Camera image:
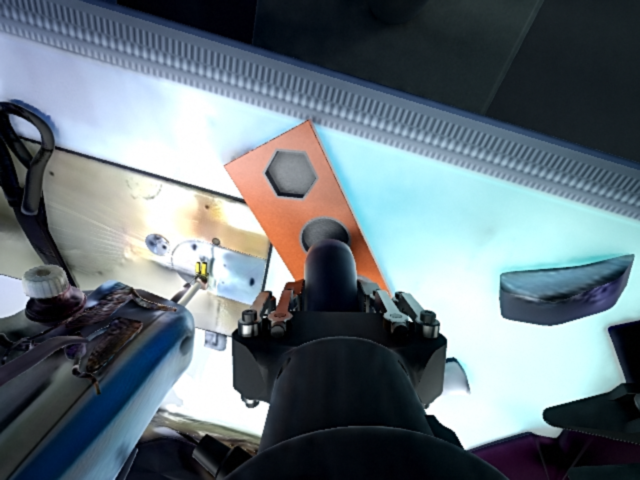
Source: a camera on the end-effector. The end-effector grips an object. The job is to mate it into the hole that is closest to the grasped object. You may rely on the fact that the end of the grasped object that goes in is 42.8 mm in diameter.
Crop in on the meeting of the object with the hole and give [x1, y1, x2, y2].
[260, 210, 390, 340]
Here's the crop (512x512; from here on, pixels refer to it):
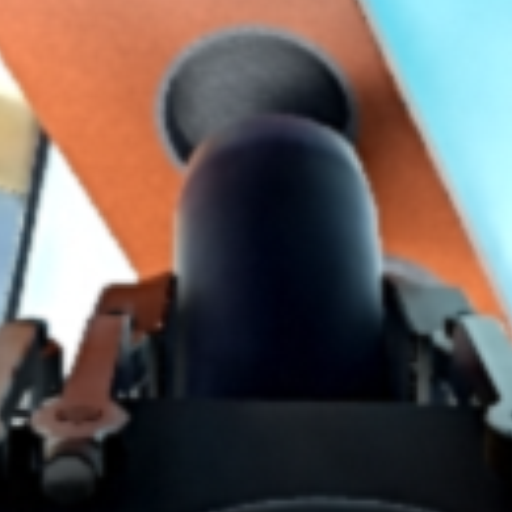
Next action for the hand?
Tilt the object's back end 8° left and 9° closer to the camera, pivoting on its leading end. Shift the object 6.5 mm left and 8.6 mm closer to the camera. Then guide it straight in.
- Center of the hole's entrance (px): (256, 119)
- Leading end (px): (273, 180)
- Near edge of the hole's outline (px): (271, 35)
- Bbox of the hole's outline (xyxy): [164, 34, 349, 199]
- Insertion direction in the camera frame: [0.12, -0.47, 0.88]
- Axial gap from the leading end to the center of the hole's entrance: 11.3 mm
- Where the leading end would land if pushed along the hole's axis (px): (277, 156)
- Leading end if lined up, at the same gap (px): (251, 143)
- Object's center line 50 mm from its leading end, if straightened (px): (250, 318)
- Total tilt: 12°
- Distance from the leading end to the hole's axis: 10.8 mm
